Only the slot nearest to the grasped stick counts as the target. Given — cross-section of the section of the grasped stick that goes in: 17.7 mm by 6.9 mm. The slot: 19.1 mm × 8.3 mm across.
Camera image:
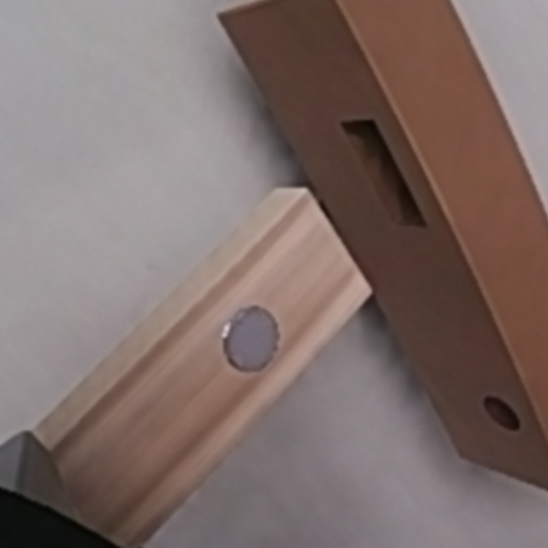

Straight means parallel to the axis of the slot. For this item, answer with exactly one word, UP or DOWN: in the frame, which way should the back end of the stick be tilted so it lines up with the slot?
UP
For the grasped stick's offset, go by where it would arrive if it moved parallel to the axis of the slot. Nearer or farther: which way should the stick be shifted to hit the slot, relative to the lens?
Farther
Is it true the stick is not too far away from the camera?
Yes
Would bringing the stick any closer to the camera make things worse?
Yes
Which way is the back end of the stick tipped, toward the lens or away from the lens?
Toward the lens
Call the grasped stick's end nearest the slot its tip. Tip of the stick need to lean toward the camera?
Yes
